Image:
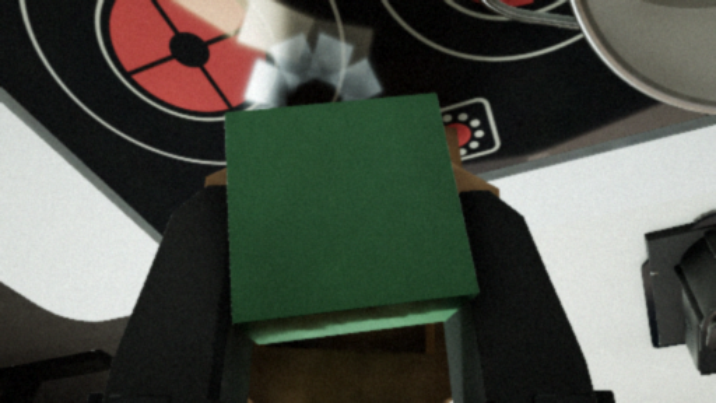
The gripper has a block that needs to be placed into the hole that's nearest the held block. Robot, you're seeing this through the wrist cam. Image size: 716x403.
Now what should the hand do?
Roll the block 9.6 deg clockwise, as seen from its back end. Then slide it straight in.
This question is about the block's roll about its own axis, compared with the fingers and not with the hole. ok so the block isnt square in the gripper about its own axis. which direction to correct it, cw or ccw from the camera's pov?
cw
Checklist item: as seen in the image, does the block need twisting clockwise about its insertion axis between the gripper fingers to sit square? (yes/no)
Yes
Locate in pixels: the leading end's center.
(343, 243)
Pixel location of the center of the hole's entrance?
(348, 264)
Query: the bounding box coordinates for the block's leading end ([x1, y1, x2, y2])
[248, 156, 449, 345]
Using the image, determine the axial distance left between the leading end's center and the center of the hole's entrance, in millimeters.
16 mm
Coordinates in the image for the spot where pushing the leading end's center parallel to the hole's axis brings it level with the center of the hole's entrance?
(344, 263)
